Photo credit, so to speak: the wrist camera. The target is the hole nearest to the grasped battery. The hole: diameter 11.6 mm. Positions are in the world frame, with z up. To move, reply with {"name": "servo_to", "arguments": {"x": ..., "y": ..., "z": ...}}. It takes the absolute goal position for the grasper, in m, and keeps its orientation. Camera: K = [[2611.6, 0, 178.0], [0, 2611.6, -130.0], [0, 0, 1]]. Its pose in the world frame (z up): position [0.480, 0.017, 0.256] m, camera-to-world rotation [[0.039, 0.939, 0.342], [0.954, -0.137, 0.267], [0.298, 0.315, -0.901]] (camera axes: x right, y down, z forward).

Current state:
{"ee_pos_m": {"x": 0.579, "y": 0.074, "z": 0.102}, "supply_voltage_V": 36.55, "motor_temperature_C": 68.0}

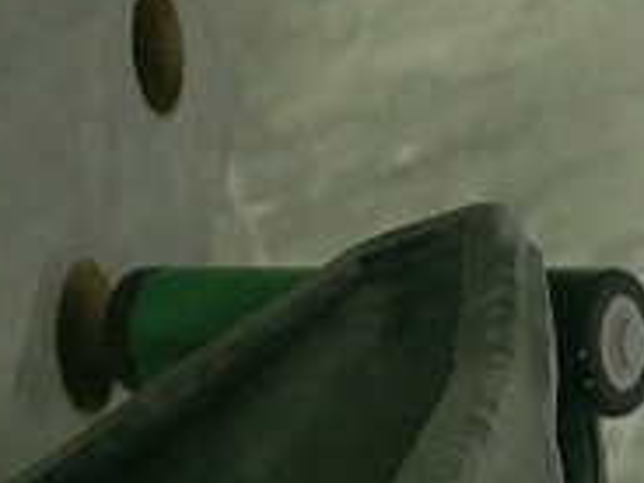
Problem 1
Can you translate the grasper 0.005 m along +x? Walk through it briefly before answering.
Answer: Now at {"x": 0.579, "y": 0.074, "z": 0.102}
Move by {"x": 0.005, "y": 0.000, "z": 0.000}
x: 0.579 + 0.005 = 0.584
y: 0.074 + 0.000 = 0.074
z: 0.102 + 0.000 = 0.102
=> {"name": "servo_to", "arguments": {"x": 0.584, "y": 0.074, "z": 0.102}}
